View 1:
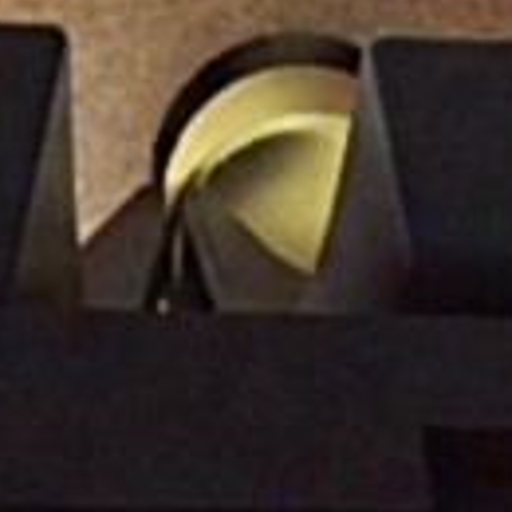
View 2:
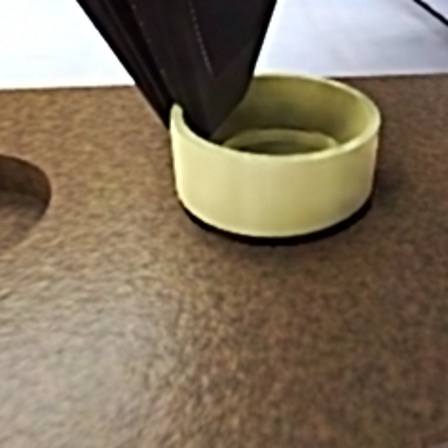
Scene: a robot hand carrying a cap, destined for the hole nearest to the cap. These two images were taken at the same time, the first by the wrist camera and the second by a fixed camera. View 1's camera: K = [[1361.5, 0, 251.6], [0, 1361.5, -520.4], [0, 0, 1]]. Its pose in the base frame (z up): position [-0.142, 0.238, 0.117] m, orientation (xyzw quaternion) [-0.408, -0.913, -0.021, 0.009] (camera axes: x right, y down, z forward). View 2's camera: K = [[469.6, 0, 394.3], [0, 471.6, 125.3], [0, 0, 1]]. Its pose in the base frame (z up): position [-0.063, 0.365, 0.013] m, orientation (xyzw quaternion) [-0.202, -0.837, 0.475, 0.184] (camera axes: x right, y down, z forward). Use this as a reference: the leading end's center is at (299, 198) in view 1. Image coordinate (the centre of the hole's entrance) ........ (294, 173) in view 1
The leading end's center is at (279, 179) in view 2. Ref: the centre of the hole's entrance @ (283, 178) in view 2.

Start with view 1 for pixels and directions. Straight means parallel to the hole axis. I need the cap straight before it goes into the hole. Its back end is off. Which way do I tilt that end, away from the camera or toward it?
Away from the camera.
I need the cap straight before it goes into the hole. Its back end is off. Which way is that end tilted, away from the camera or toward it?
Toward the camera.
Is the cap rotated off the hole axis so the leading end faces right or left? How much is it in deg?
0°
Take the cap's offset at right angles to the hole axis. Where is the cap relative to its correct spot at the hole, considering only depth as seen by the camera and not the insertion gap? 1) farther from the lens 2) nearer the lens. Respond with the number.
1
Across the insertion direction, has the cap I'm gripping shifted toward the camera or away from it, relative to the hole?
It has shifted away from the camera.
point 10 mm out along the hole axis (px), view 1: (300, 223)
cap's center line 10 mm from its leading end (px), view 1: (305, 246)
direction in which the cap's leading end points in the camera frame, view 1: [-0.03, 0.01, 1.00]
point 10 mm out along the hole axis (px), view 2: (283, 128)
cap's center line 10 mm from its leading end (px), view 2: (280, 126)
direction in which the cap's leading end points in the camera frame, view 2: [-0.12, 0.89, 0.44]
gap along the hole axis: 1.3 mm
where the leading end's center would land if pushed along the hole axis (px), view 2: (279, 185)
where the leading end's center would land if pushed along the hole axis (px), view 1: (298, 191)
